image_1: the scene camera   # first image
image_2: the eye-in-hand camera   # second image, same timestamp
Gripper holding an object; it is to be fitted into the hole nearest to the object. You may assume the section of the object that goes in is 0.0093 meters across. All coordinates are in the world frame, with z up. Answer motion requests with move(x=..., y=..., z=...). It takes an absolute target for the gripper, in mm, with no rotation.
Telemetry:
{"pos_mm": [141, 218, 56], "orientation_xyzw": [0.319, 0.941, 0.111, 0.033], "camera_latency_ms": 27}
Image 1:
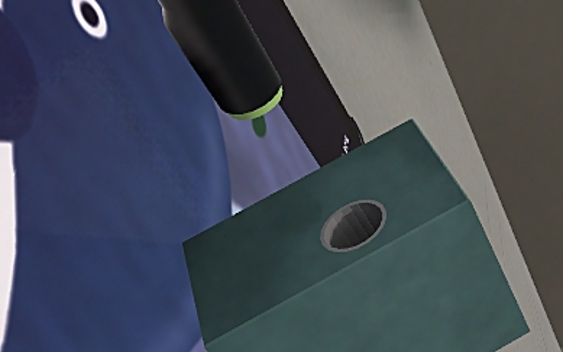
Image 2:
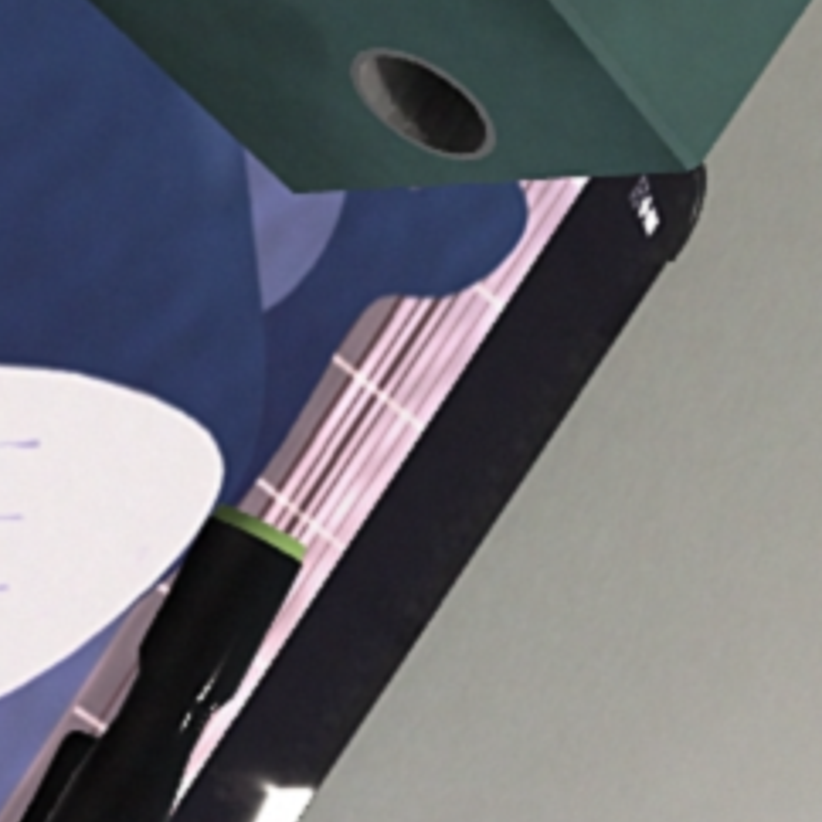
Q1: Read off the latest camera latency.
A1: 27 ms

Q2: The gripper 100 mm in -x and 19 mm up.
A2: move(x=41, y=218, z=75)
